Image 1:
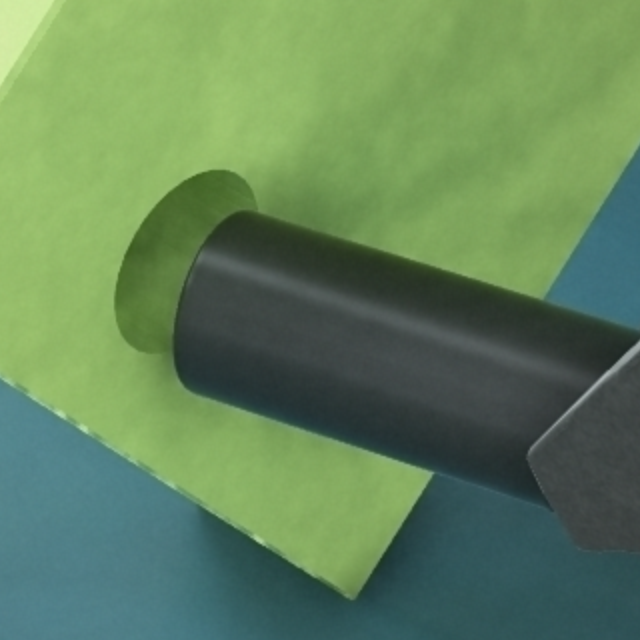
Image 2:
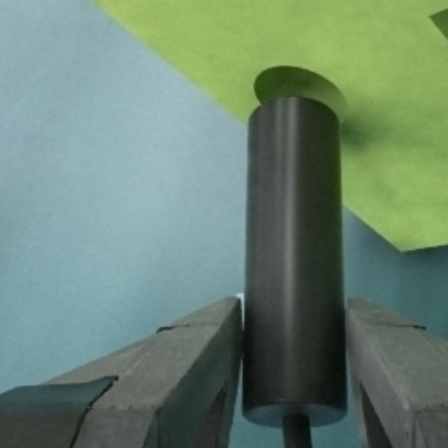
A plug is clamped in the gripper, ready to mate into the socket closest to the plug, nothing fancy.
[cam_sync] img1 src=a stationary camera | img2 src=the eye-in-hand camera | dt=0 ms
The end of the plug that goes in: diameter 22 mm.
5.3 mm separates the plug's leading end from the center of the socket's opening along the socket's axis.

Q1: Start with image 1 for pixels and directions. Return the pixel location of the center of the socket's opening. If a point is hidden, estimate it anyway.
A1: [187, 262]

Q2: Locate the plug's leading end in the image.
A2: [217, 300]

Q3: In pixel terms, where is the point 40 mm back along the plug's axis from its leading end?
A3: [531, 400]

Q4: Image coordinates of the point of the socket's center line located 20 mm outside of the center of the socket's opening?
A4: [313, 336]

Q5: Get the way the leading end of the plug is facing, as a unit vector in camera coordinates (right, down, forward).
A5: [-0.87, -0.28, 0.41]

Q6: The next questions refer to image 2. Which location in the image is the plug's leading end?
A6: [294, 123]

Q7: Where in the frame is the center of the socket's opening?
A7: [300, 99]

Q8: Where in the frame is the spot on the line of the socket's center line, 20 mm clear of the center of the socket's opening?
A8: [278, 171]

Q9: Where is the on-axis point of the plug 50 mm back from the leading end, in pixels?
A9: [295, 318]

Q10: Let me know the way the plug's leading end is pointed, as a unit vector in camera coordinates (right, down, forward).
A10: [-0.02, -0.94, 0.34]

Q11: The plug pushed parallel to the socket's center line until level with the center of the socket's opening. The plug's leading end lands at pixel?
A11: [299, 105]

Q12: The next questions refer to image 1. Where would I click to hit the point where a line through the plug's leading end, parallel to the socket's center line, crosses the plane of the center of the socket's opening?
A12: [184, 280]

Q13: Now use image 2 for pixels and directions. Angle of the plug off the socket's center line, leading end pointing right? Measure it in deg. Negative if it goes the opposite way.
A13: -15

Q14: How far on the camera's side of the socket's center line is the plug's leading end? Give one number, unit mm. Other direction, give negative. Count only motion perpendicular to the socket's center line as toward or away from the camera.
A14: -2.4

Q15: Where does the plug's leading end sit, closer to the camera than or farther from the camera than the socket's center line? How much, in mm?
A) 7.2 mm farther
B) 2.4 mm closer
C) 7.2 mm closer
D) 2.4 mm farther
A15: D

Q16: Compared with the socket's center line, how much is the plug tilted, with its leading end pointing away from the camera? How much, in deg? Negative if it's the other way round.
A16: 5

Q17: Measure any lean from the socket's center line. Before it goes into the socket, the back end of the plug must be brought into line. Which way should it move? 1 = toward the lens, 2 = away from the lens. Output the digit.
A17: 2
